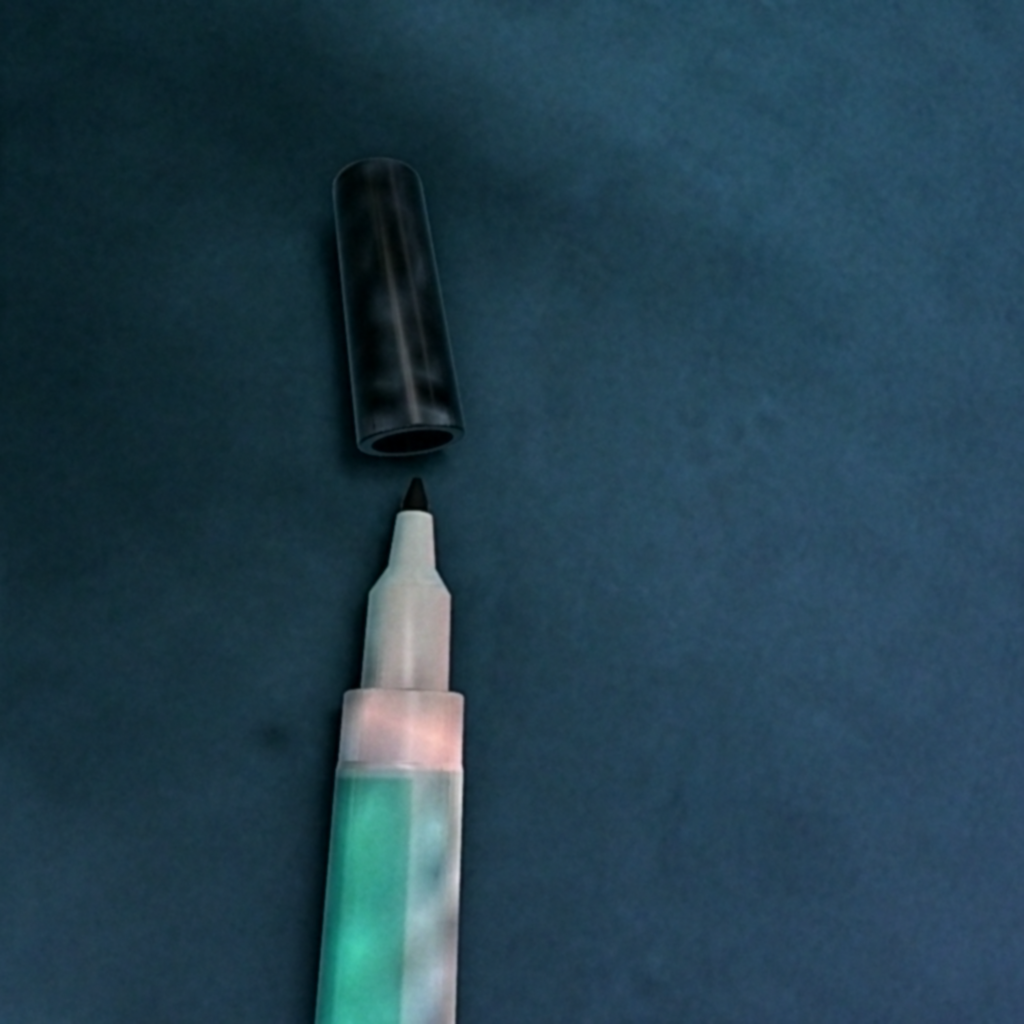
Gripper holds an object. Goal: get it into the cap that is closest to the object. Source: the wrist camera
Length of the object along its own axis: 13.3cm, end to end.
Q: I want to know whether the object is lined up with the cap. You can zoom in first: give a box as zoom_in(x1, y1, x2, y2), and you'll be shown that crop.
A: zoom_in(230, 390, 540, 700)
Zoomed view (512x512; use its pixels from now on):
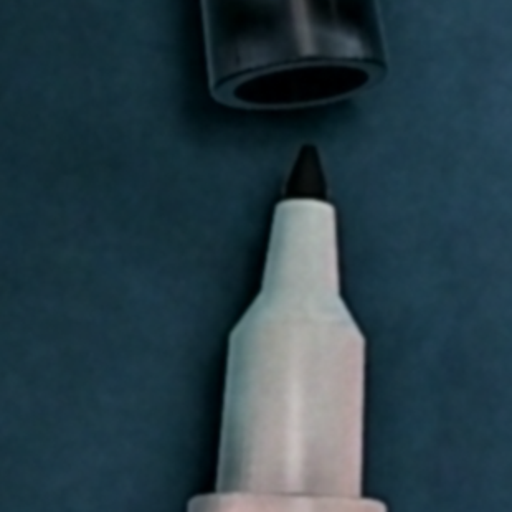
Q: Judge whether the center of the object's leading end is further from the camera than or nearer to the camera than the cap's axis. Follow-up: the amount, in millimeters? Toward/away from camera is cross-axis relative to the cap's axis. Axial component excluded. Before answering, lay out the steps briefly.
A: Leading end at [308, 147], cap at [301, 85]
Gap along the axis ≈ 5.3 mm
Pushed straight in, it lands at [301, 92]
Its miss has a component of 6.4 px further from the camera
Scale that way ≈ 2.81 px/mm
Offset = 6.4 / 2.81 = 2.3 mm
Final answer: Further, 2.3 mm
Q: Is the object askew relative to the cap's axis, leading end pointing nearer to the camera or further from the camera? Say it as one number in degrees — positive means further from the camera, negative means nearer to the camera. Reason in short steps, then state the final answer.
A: If it were straight, the object would be seen about 78° from end-on
It's seen about 69° from end-on
Its back end leans 78 - 69 = 9° nearer to the camera, so its leading end points further from the camera
Final answer: 9
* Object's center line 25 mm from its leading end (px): [293, 418]
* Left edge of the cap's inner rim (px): [233, 94]
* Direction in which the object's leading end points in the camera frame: [0.01, -0.94, 0.33]
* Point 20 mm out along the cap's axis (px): [332, 302]
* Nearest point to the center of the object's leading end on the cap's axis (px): [309, 142]
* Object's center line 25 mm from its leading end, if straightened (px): [346, 419]
